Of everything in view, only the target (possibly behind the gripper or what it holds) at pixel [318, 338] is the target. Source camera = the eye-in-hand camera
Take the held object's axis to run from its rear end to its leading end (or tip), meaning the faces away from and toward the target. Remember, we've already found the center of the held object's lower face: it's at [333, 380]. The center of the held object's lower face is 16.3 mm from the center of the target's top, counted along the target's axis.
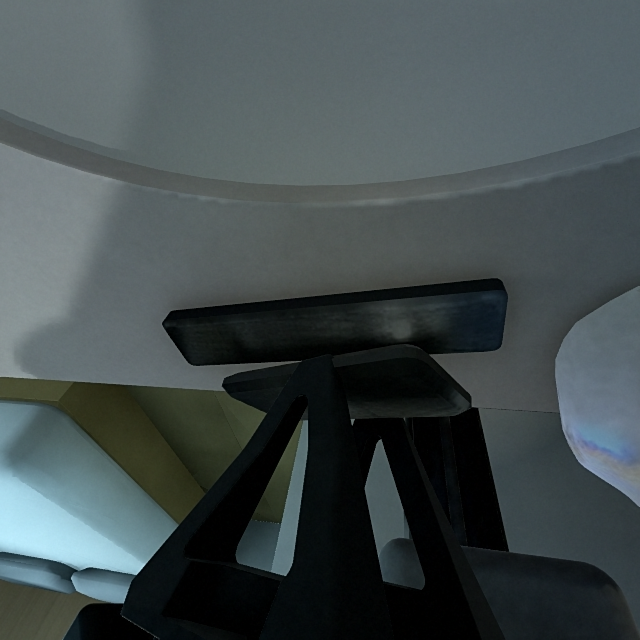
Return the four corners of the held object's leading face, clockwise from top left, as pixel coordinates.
[226, 372], [416, 338], [470, 390], [288, 404]
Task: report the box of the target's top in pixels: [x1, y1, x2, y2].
[158, 294, 508, 368]
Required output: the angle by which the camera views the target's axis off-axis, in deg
46°
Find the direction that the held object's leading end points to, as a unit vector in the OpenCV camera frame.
[0.19, -0.85, 0.50]
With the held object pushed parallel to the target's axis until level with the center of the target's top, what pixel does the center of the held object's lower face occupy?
[338, 350]
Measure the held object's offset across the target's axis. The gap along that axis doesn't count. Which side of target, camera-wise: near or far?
Far.
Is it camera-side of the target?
No.
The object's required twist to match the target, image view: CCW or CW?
CW
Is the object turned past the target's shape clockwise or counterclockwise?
counterclockwise
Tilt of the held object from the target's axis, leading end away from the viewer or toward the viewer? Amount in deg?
toward, 18°
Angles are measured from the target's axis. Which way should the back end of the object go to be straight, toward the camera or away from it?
Toward the camera, by 18°.
